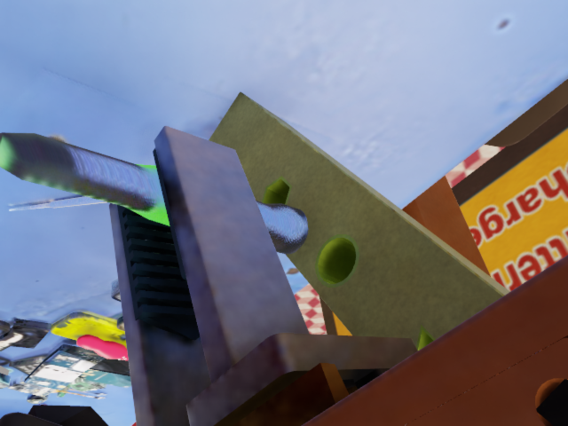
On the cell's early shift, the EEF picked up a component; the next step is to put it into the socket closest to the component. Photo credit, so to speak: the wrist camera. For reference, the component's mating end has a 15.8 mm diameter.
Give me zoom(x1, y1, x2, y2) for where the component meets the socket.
zoom(240, 170, 370, 300)
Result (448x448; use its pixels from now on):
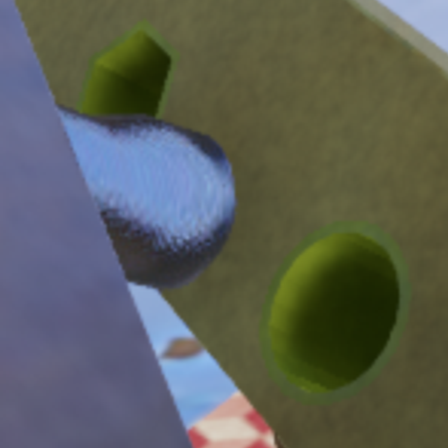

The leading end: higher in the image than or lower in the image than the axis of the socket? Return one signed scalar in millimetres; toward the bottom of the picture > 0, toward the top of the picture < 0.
-2.9

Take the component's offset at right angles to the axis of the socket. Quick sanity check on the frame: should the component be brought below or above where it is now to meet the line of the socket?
Below

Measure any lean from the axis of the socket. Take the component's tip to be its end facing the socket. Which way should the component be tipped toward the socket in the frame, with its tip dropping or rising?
dropping

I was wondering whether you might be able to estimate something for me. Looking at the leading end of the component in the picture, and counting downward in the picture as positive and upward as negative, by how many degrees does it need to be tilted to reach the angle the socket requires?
+7.3°

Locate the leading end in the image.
[197, 215]

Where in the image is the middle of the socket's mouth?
[332, 311]

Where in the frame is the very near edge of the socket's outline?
[389, 338]

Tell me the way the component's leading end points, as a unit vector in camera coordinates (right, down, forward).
[0.74, 0.23, 0.63]

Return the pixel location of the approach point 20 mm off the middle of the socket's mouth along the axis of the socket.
[207, 253]

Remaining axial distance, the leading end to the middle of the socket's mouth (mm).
23.3 mm

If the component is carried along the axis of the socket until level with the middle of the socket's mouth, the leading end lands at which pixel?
[343, 285]

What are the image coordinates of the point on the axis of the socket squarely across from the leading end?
[184, 242]
